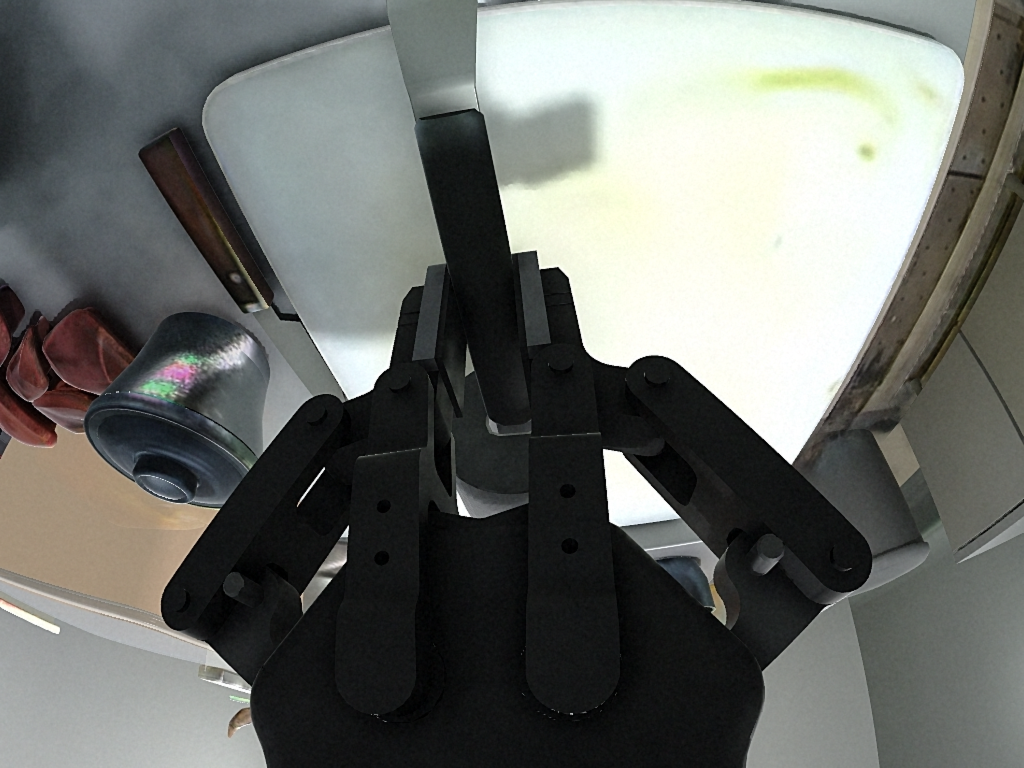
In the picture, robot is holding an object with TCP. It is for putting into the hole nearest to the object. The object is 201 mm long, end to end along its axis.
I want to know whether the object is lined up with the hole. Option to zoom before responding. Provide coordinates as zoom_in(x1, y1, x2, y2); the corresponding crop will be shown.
zoom_in(420, 260, 680, 520)
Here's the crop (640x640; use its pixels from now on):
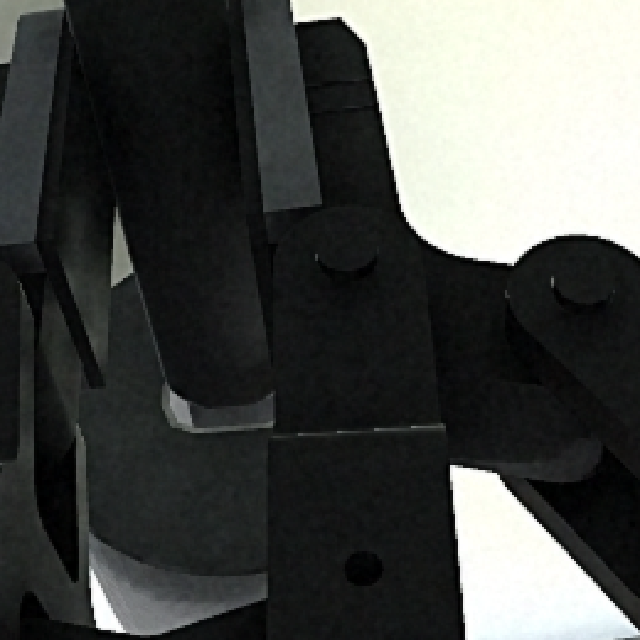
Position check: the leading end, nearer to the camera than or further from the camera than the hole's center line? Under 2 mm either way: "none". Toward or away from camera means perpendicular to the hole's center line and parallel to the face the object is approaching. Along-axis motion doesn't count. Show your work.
Leading end at (231, 386), hole at (231, 392)
Gap along the axis ≈ 13.2 mm
Pushed straight in, it lands at (241, 437)
Its miss has a component of 46.4 px nearer to the camera
Scale that way ≈ 5.58 px/mm
Offset = 46.4 / 5.58 = 8.3 mm
Final answer: Nearer
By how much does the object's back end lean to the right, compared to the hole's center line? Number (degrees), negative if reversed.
-1
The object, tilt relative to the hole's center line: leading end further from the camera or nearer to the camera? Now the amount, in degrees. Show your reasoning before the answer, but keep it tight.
Leading end at (231, 386)
50 mm back along its center line: (167, 101)
If it were straight, that would be at (176, 120)
The difference has a component of 22.0 px further from the camera
At about 6.13 px/mm, that's 22.0 / 6.13 = 3.6 mm
Its back end leans asin(3.6 / 50) = 4° that way, so its leading end points nearer to the camera
Final answer: 4° nearer
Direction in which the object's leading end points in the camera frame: [0.14, 0.67, 0.73]
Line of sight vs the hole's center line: 35°
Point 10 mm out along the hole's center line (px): (223, 353)
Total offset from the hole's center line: 8.3 mm
